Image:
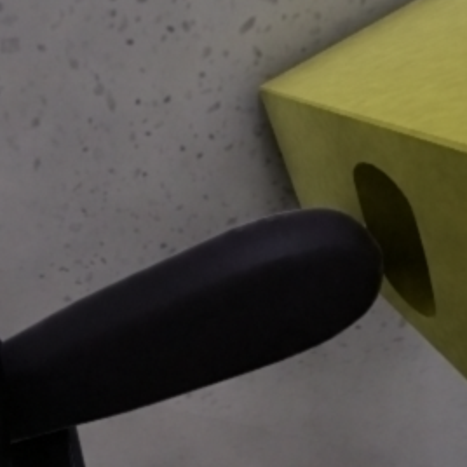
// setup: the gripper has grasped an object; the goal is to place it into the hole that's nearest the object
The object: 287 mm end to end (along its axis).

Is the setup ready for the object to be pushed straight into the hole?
Not yet. Move the object 2.5 mm closer to the camera. Then push it straight in.
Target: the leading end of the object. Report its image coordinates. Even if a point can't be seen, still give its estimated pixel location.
(377, 245)
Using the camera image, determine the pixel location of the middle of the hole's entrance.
(392, 240)
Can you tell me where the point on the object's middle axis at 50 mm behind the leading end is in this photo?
(144, 337)
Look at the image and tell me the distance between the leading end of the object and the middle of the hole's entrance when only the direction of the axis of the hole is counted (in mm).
1.9 mm
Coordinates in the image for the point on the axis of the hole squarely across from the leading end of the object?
(381, 245)
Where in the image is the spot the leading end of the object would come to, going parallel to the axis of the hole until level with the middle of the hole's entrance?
(387, 241)
